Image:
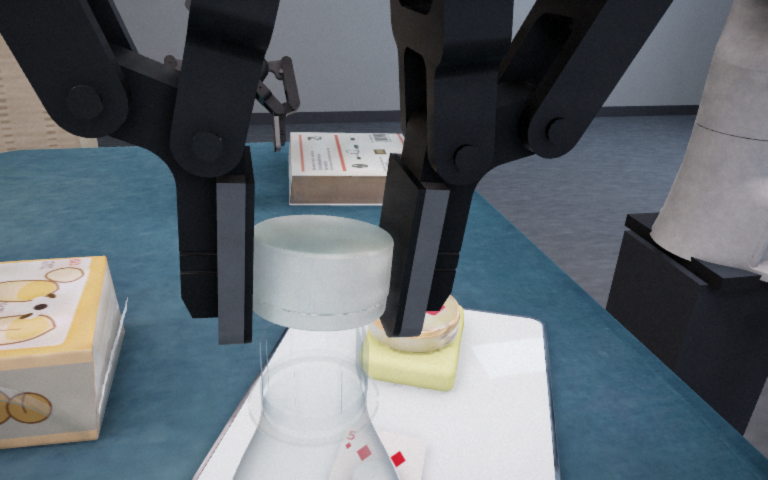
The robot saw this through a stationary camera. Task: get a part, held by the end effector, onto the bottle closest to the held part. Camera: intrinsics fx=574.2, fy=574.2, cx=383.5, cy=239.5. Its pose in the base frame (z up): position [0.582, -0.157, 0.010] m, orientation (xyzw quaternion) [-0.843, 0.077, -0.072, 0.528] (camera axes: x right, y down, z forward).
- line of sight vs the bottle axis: 55°
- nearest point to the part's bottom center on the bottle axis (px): [313, 308]
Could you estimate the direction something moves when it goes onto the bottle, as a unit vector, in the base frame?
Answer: [0.00, 0.00, -1.00]
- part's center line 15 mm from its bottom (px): [322, 238]
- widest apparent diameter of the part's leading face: 137 px
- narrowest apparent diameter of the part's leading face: 54 px
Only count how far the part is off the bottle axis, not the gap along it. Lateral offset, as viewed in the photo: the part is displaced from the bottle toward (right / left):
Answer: Right
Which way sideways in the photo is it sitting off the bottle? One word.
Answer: right
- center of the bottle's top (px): [313, 335]
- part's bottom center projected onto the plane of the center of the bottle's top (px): [318, 329]
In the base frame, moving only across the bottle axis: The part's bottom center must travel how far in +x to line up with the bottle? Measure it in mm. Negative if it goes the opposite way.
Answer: -1.4
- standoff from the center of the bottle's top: 7.4 mm
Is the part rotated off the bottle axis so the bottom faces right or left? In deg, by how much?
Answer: left, 4°
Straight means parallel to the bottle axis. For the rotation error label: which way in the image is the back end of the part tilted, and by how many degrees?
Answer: Right, 4°
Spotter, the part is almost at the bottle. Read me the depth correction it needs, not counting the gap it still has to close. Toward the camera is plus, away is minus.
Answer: +2.5 mm
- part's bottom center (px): [318, 302]
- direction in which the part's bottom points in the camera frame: [-0.09, 0.96, 0.28]
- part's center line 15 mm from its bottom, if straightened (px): [317, 242]
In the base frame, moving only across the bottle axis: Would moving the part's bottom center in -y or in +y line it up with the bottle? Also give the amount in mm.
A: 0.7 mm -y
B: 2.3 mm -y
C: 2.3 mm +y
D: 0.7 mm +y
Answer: B
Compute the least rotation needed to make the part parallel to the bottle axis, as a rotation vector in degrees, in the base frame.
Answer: [8, -5, 0]
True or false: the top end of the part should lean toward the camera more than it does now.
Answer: True
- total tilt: 10°
